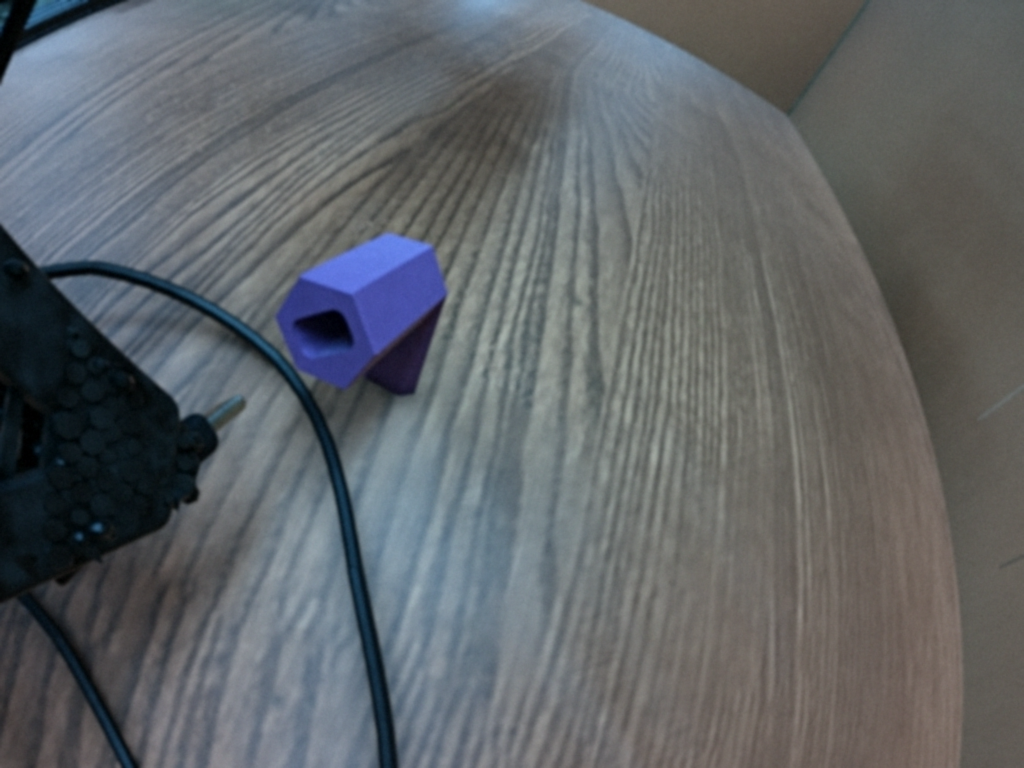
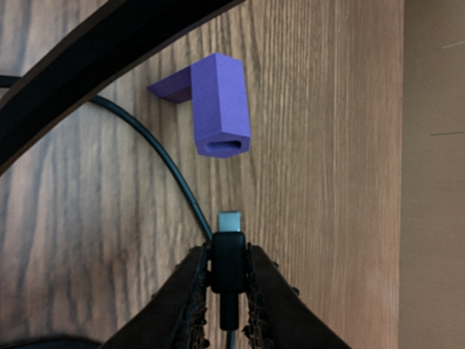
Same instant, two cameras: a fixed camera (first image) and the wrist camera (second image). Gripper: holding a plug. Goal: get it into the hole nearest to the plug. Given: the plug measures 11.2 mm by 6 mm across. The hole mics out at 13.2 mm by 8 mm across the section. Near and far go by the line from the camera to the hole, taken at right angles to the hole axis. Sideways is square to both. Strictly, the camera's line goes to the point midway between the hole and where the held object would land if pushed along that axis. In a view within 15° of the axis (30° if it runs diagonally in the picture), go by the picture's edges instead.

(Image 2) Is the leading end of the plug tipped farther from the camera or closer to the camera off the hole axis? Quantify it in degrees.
closer, 1°

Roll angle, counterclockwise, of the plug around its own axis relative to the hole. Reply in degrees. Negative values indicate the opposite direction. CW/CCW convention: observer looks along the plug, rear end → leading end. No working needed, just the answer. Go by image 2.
10

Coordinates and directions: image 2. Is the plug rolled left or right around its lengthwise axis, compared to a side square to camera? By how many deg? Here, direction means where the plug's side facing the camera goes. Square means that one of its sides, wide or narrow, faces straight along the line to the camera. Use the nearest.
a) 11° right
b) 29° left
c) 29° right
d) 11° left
d

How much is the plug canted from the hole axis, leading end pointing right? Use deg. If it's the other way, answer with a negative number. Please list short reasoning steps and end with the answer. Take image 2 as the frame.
Leading end at [228, 210]
30 mm back along its center line: [229, 308]
If it were straight, that would be at [236, 307]
The difference has a component of 7.5 px left
At about 3.31 px/mm, that's 7.5 / 3.31 = 2.3 mm
Its rear end leans asin(2.3 / 30) = 4° that way, so its leading end points right
So: 4

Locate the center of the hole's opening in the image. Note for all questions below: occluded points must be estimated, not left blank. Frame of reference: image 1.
[322, 334]

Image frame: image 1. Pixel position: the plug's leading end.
[234, 403]

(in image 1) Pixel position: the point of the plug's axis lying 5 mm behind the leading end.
[210, 422]

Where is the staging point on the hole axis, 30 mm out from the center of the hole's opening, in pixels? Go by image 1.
[204, 423]

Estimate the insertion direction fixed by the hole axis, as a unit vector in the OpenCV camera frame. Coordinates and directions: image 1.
[0.26, -0.47, 0.84]

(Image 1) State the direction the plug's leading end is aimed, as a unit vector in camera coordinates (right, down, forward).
[0.33, -0.49, 0.80]

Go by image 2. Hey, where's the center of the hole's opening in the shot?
[223, 146]

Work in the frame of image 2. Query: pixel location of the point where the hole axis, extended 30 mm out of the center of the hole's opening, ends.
[230, 228]

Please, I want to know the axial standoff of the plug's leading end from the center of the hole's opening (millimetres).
23.8 mm

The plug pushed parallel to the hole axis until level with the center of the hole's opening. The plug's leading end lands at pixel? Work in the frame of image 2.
[223, 147]

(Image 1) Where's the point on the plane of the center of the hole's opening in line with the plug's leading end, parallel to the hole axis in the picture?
[323, 337]
